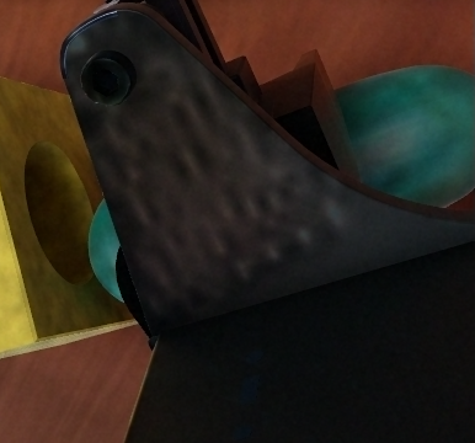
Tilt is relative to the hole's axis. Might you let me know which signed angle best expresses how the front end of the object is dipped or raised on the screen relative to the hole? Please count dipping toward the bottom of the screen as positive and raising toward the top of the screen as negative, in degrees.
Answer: +4°
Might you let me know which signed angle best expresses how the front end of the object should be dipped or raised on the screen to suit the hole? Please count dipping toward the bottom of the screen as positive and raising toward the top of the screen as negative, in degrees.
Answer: -4°
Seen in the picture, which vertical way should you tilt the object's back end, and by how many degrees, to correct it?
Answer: Down, 4°
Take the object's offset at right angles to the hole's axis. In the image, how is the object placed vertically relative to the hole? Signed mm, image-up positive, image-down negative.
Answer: -11.7 mm
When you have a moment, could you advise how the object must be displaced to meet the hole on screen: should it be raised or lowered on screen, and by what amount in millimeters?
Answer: Raised, 11.7 mm
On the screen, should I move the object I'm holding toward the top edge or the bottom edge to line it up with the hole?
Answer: top
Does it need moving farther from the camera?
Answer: No.
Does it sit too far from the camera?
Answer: Yes.
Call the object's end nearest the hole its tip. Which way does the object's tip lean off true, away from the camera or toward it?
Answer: Toward
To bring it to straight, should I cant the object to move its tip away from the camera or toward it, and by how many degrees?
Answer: Tip away from the camera, 14°
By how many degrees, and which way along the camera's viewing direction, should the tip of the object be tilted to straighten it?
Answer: 14° away from the camera
